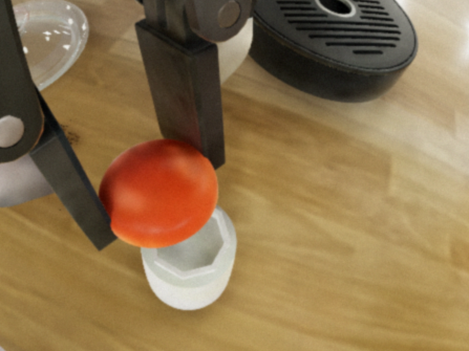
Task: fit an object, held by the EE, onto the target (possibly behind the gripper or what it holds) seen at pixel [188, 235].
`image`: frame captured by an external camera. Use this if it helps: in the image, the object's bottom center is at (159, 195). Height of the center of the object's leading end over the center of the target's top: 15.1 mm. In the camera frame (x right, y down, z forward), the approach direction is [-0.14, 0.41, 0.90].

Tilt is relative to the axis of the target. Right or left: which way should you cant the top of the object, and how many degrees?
Right, 7 degrees
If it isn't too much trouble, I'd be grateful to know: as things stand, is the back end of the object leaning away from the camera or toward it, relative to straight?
Away
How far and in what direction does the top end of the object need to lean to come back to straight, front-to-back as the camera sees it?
12° toward the camera
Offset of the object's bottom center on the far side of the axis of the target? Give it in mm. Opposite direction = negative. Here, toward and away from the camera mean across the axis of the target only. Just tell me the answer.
6.4
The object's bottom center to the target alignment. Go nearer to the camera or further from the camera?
Nearer
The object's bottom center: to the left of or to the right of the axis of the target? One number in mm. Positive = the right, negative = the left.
-6.8
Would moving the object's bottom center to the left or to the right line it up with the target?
Right
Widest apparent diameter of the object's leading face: 117 px
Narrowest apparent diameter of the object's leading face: 94 px
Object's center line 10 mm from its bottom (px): (150, 169)
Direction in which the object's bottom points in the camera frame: [0.02, 0.58, 0.81]
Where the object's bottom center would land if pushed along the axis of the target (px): (162, 216)
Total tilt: 14°
